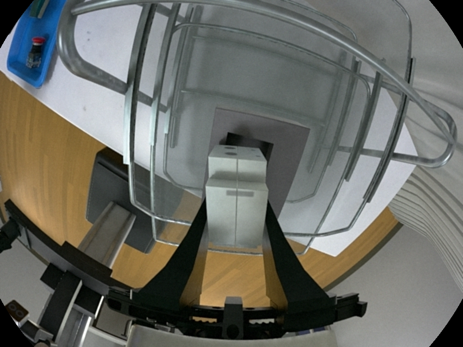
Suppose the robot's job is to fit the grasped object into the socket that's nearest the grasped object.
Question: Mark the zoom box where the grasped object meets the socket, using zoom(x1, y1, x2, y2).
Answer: zoom(170, 70, 360, 260)
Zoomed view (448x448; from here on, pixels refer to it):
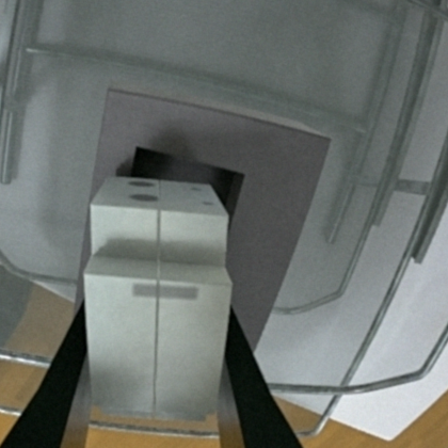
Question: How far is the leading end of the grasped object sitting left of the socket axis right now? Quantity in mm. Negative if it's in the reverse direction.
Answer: +5.0
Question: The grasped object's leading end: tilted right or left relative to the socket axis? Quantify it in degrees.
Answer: right, 4°
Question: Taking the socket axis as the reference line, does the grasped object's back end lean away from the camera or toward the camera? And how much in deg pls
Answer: toward, 4°
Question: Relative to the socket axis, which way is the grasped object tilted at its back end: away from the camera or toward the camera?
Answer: toward
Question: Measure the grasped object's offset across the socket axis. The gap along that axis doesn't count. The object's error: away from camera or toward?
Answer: Away from the camera.
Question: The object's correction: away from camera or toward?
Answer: Toward the camera.
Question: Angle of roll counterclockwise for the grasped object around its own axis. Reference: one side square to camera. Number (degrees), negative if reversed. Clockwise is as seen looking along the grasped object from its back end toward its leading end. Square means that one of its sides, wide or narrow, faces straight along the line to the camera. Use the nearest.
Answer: -1
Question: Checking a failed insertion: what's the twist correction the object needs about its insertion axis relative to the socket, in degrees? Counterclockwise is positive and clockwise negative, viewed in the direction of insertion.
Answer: -10°
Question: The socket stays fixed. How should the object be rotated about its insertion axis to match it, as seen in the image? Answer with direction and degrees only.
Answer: clockwise 10 degrees
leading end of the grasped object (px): (156, 274)
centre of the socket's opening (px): (168, 258)
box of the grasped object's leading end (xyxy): [108, 176, 210, 353]
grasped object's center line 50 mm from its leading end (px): (155, 368)
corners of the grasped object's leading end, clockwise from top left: (108, 176), (210, 179), (196, 353), (112, 351)
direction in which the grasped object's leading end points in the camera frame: [0.03, -0.40, 0.92]
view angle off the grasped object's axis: 27°
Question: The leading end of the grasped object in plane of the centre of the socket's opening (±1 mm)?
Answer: no
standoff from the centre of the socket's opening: 6.7 mm
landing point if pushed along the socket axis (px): (155, 265)
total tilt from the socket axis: 5°
